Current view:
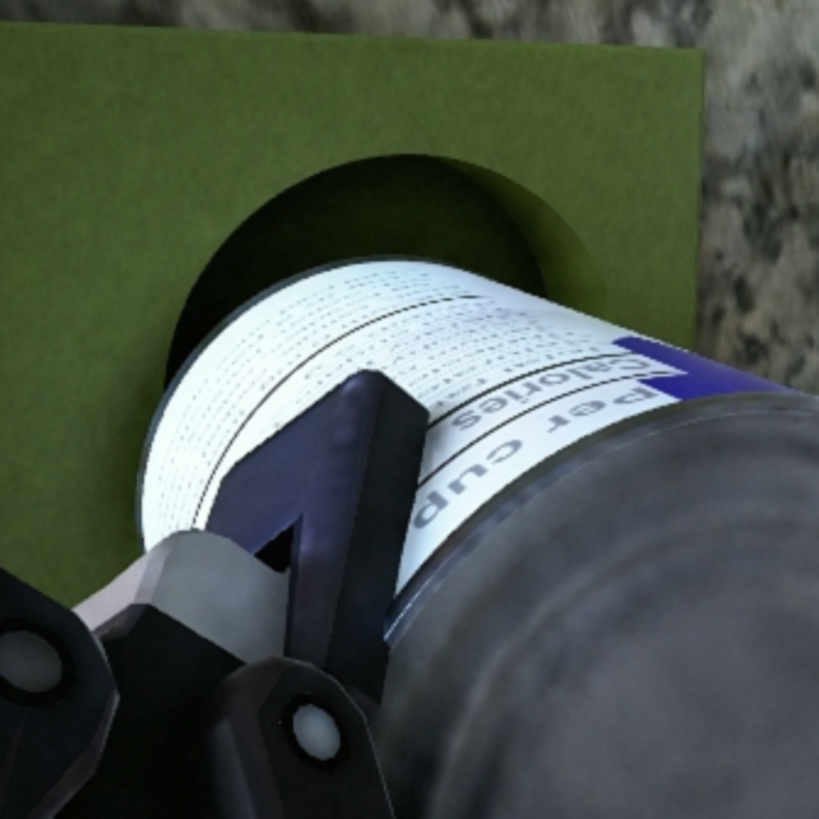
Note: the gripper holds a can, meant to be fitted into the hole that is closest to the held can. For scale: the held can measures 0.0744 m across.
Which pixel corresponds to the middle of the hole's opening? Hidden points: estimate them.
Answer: (411, 391)
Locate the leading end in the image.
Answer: (388, 491)
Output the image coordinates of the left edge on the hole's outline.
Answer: (164, 423)
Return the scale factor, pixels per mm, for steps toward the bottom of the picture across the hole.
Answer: 6.0
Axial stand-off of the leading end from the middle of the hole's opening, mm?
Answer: 6 mm
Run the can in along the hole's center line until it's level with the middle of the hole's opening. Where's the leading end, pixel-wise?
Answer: (376, 480)
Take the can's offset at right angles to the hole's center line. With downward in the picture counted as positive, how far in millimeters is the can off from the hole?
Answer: +14 mm
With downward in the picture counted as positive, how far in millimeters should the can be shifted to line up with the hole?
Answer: -14 mm
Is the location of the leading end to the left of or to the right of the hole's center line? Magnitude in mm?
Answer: 7 mm left
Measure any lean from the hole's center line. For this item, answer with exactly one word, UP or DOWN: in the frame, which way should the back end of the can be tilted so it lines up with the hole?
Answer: DOWN
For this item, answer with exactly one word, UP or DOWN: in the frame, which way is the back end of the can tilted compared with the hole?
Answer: UP
